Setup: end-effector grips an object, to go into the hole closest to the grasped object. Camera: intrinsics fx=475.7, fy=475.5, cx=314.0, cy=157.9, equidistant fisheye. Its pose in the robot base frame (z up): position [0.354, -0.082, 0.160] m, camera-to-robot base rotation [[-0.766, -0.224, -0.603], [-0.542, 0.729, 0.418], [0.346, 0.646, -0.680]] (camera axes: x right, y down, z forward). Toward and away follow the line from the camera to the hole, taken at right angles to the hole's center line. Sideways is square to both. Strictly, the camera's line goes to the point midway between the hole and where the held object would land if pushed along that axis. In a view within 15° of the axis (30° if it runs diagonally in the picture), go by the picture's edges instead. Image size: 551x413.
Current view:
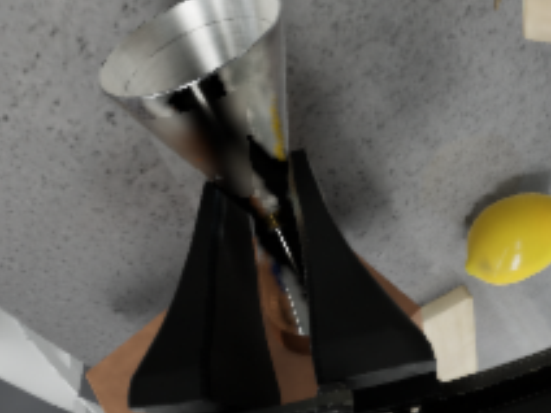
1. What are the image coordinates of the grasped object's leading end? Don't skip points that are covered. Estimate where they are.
[313, 287]
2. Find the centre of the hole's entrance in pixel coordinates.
[313, 310]
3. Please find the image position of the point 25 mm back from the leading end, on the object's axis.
[295, 252]
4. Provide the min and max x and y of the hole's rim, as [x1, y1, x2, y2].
[268, 269, 361, 355]
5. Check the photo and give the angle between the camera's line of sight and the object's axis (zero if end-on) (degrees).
33.8
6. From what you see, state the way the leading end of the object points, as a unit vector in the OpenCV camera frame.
[0.26, 0.70, 0.67]
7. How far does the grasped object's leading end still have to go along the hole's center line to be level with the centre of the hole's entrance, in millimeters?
Unclear at this size: about 18 to 41 mm. A closer look would settle it.
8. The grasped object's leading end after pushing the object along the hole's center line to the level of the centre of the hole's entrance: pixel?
[330, 318]
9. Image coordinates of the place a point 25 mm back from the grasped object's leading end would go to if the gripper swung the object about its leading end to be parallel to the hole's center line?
[297, 257]
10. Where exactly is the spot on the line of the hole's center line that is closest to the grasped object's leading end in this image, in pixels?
[295, 279]
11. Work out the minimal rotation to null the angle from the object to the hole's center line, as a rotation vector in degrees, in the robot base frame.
[-3, -4, 0]
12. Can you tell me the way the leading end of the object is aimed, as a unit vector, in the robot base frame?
[-0.76, 0.65, 0.09]
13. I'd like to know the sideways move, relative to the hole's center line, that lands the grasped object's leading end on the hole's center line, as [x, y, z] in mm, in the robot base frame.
[3.6, 4.1, -7.0]
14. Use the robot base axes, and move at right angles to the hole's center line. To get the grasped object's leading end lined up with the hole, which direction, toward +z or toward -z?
-z
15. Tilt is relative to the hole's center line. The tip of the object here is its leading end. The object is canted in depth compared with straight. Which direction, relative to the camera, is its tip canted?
Toward the camera
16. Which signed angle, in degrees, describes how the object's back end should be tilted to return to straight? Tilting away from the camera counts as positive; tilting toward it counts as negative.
-4.9°
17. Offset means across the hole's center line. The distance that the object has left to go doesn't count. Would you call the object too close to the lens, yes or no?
Yes
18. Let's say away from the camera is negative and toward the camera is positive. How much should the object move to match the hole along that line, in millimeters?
-7.5 mm
